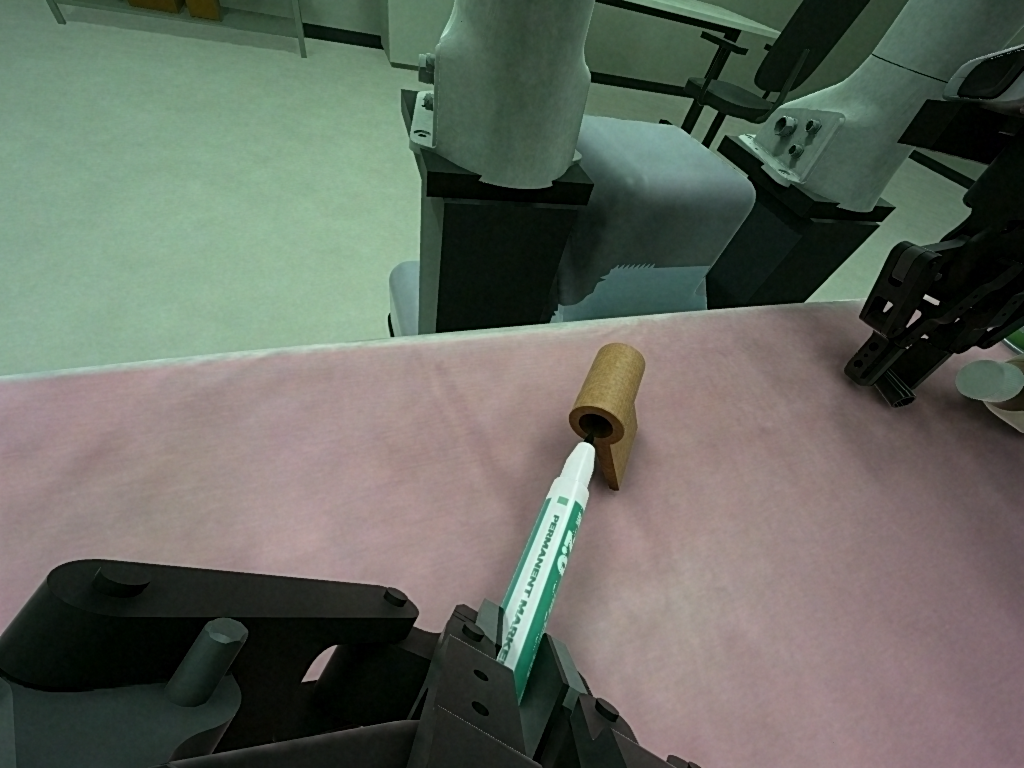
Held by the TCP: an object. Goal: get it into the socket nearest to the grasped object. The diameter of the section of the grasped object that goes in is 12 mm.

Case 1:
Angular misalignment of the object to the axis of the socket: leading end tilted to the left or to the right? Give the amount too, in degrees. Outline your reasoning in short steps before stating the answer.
Leading end at (591,433)
50 mm back along its center line: (555,528)
If it were straight, that would be at (554,529)
The difference has a component of 1.2 px to the right
At about 2.69 px/mm, that's 1.2 / 2.69 = 0.4 mm
Its tail end leans asin(0.4 / 50) = 0° that way
So: 0 deg
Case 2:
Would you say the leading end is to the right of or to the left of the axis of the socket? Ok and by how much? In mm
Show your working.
Leading end at (591,433), socket at (595,426)
Gap along the axis ≈ 2.4 mm
Pushed straight in, it lands at (593,429)
Its miss has a component of 0.9 px to the left
Scale that way ≈ 2.21 px/mm
Offset = 0.9 / 2.21 = 0.4 mm
So: Left, 0.4 mm
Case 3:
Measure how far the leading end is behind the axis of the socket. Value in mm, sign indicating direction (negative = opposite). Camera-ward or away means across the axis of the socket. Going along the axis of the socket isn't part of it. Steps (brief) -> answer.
Leading end at (591,433), socket at (595,426)
Gap along the axis ≈ 2.4 mm
Pushed straight in, it lands at (593,429)
Its miss has a component of 4.1 px away from the viewer
Scale that way ≈ 1.36 px/mm
Offset = 4.1 / 1.36 = 3.0 mm
So: 3.0
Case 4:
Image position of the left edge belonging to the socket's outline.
(579,419)
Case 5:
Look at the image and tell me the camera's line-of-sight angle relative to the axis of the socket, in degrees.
51 deg
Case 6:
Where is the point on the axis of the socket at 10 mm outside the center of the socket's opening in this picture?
(589,442)
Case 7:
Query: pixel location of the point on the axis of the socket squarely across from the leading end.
(594,429)
